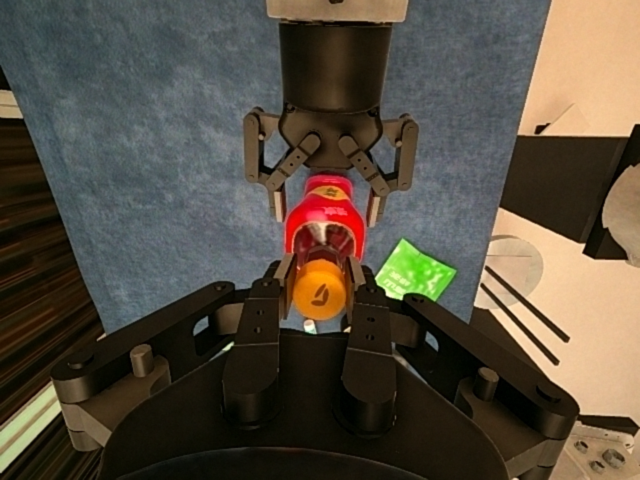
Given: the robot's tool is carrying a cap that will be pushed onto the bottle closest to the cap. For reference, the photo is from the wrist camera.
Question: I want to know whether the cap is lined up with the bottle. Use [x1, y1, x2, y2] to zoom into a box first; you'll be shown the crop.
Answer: [260, 230, 360, 330]
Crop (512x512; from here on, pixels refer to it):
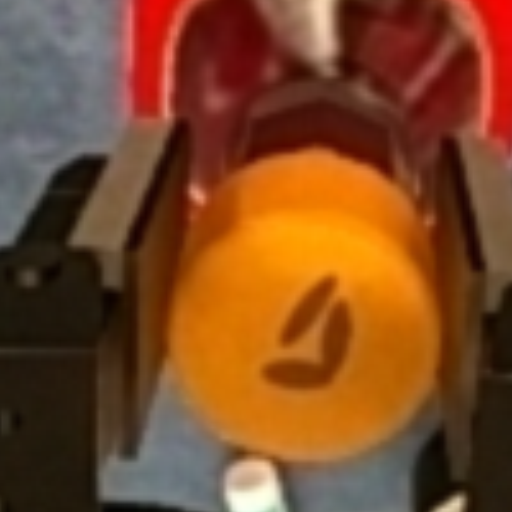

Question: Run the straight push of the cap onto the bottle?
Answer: Not yet. Tilt the cap's rear end 6 degrees further from the camera, pivoting on its leading end. Move the cap 2.0 mm nearer to the camera. Then guide it straight on.
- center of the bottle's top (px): [313, 239]
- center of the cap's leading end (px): [307, 271]
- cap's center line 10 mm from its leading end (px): [305, 309]
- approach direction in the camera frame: [0.05, -0.38, 0.93]
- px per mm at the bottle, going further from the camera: 7.2
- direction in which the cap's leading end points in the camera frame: [0.02, -0.27, 0.96]
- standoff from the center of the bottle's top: 4.2 mm
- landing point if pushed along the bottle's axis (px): [309, 253]
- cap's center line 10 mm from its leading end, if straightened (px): [303, 318]
